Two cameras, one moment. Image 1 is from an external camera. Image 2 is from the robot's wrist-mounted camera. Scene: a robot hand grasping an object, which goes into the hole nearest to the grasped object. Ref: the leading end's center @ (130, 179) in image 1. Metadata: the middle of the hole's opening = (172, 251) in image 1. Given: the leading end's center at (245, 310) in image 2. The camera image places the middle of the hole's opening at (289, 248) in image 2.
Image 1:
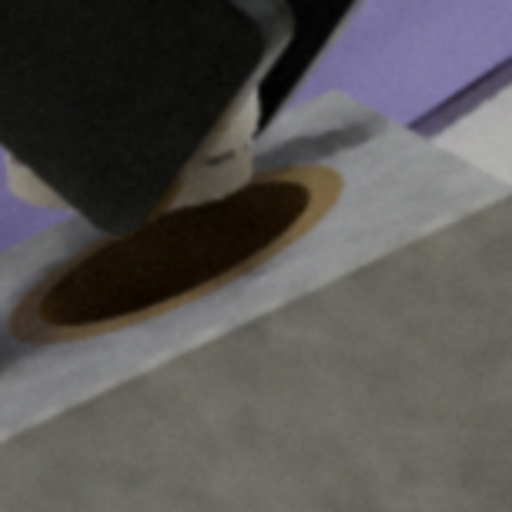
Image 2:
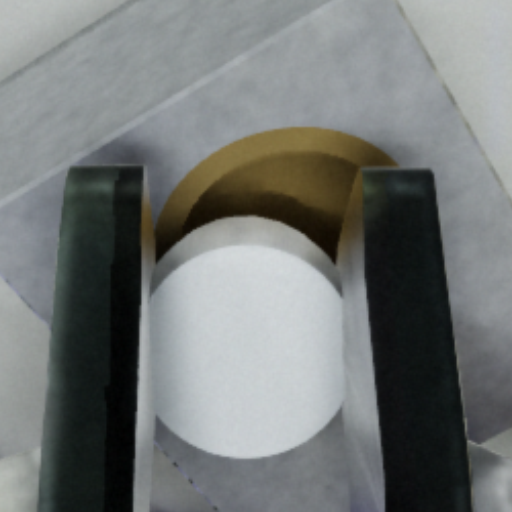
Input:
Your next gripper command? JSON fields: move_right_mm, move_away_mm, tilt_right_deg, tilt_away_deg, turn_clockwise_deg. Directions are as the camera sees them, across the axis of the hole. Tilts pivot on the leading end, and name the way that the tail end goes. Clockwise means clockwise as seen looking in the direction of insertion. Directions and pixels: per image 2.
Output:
{"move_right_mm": 6.3, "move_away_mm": -2.5, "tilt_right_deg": 2, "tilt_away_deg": 21, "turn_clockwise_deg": 0}
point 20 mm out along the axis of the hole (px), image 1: (70, 29)
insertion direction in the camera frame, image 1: [0.42, 0.83, 0.36]
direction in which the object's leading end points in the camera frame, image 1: [0.05, 0.91, 0.42]
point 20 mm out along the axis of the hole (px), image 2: (325, 369)
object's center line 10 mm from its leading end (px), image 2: (245, 341)
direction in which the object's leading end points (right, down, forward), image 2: [-0.01, -0.13, 0.99]
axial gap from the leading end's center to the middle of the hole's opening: 5.5 mm
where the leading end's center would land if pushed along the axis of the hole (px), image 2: (238, 280)
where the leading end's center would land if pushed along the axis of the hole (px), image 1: (156, 236)
